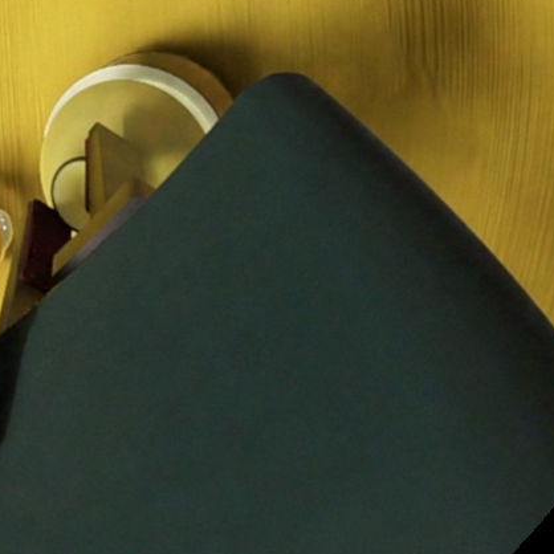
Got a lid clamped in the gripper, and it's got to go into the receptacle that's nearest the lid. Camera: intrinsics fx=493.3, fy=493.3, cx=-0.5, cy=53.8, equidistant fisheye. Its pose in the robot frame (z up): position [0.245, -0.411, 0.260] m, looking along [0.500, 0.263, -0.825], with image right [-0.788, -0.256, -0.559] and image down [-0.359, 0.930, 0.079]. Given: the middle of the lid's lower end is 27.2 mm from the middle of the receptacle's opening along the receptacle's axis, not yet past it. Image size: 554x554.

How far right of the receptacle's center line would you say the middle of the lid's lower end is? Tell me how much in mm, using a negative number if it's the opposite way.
+6.0

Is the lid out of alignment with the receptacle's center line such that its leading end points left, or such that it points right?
right

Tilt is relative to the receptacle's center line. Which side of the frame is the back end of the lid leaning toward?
Left

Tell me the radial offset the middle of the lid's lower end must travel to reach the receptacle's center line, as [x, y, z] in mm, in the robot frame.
[4.2, 6.4, 0.0]

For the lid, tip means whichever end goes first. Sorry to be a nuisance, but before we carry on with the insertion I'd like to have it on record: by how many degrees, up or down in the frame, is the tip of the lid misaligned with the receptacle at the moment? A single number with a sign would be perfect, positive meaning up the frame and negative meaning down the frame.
-3°

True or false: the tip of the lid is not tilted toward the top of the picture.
True

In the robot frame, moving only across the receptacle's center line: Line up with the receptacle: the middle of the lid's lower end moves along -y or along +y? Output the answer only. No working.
+y

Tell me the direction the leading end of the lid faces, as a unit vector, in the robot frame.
[-0.08, 0.03, -1.00]

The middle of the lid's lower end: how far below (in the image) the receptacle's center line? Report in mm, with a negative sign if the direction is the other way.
-4.8

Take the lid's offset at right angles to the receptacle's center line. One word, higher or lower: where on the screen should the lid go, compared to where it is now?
lower

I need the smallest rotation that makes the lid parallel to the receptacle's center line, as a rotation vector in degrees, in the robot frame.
[-2, -5, 0]
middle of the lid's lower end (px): x=123, y=175
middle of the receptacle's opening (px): x=131, y=165
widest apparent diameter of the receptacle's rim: 191 px
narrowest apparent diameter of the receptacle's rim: 176 px
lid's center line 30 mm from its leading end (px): x=86, y=196
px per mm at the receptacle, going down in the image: 2.2
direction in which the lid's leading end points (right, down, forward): [0.62, -0.02, 0.79]
